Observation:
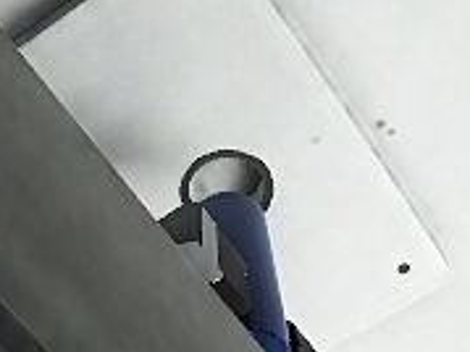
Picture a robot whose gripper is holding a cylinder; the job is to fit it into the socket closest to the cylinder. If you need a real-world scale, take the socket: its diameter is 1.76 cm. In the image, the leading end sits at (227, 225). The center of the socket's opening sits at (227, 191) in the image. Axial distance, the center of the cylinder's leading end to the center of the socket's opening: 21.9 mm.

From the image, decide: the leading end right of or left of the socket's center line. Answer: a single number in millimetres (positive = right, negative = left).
-0.5
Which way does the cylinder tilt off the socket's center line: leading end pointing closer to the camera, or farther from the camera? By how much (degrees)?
5° farther
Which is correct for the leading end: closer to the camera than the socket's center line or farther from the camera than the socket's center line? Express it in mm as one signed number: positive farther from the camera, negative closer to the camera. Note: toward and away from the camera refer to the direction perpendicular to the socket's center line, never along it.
-4.7
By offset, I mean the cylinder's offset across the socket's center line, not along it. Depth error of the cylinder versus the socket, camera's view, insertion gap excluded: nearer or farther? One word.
nearer
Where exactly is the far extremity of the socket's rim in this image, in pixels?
(229, 223)
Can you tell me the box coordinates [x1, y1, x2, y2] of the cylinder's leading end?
[188, 190, 265, 258]
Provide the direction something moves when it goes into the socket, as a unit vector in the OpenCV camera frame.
[0.00, -0.46, 0.89]
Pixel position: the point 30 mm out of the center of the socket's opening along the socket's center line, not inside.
(233, 265)
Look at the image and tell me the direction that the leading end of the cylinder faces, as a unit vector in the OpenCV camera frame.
[-0.01, -0.39, 0.92]
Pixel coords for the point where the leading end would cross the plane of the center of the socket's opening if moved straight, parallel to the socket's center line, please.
(223, 173)
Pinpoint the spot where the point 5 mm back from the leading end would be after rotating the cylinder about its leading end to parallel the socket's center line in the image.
(228, 238)
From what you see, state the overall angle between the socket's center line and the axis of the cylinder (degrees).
5
